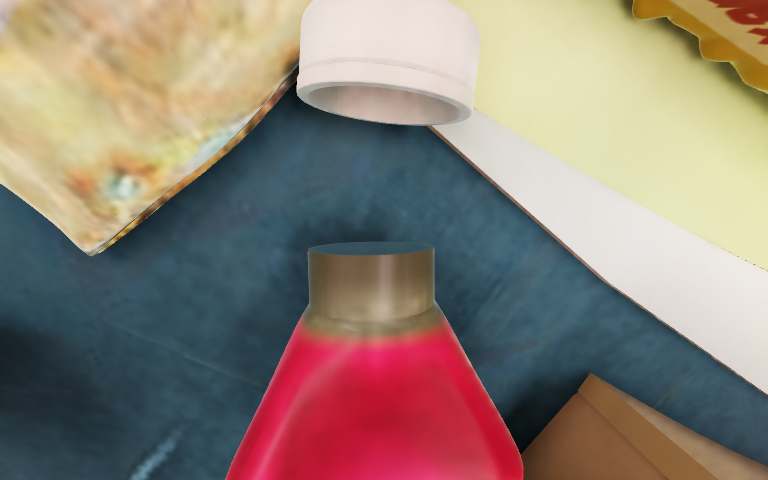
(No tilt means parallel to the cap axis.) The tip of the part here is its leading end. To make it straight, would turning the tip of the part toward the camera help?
Yes
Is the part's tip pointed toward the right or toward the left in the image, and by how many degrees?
Toward the left, 7°
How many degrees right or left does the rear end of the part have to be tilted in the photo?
7° left.
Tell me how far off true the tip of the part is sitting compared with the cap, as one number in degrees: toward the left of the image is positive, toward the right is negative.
7°
